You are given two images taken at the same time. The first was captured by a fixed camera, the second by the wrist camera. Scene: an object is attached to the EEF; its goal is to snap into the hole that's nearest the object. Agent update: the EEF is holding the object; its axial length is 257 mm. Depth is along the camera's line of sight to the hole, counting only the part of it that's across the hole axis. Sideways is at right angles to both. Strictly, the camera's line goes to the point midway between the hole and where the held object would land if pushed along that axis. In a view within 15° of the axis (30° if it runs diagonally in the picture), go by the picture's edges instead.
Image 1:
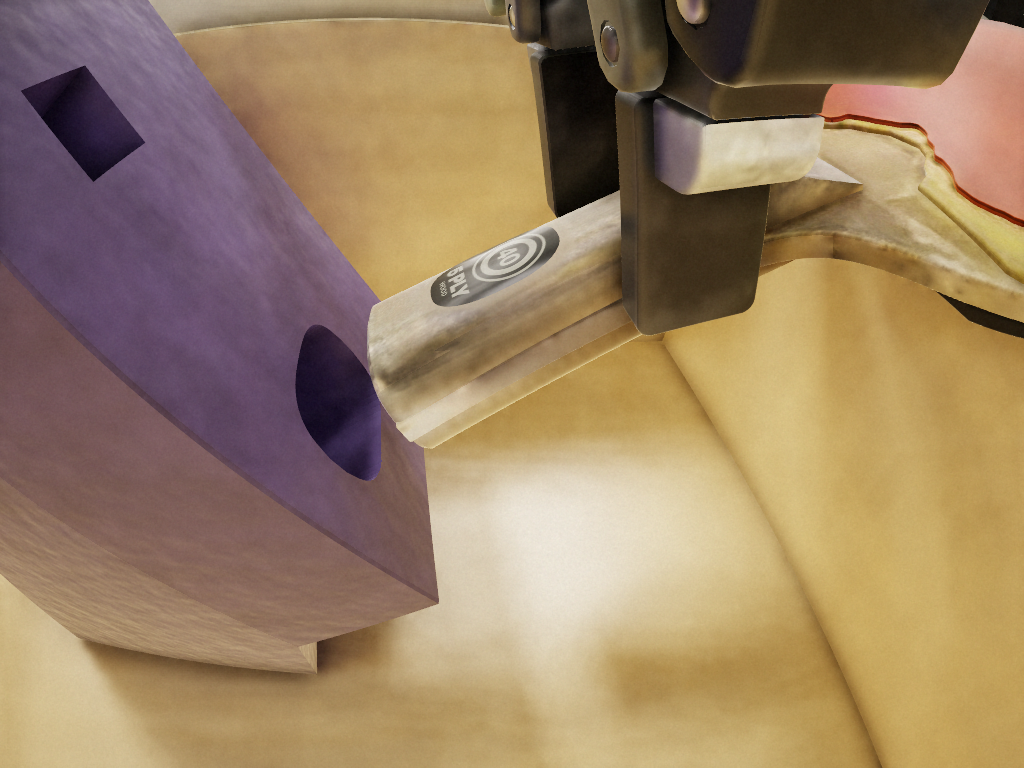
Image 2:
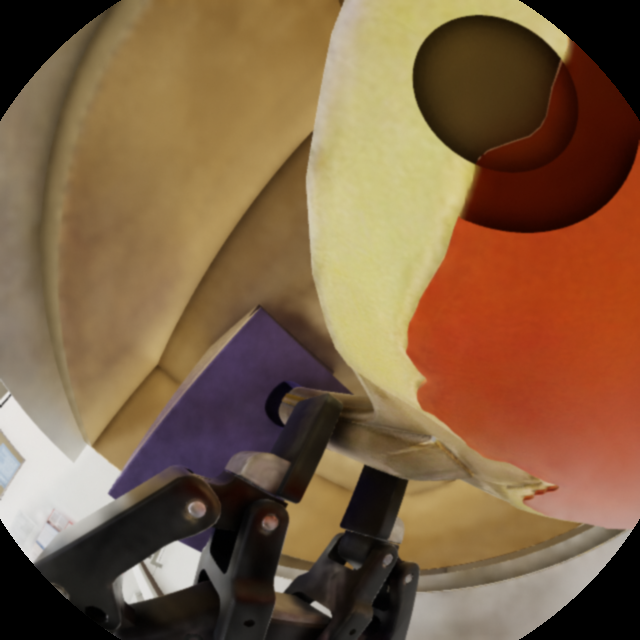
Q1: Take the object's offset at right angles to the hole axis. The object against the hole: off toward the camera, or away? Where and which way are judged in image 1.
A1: toward the camera
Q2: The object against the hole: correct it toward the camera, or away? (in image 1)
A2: away
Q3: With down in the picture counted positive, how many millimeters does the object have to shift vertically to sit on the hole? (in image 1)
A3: -1.4 mm
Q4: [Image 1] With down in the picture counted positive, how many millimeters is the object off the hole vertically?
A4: 1.4 mm
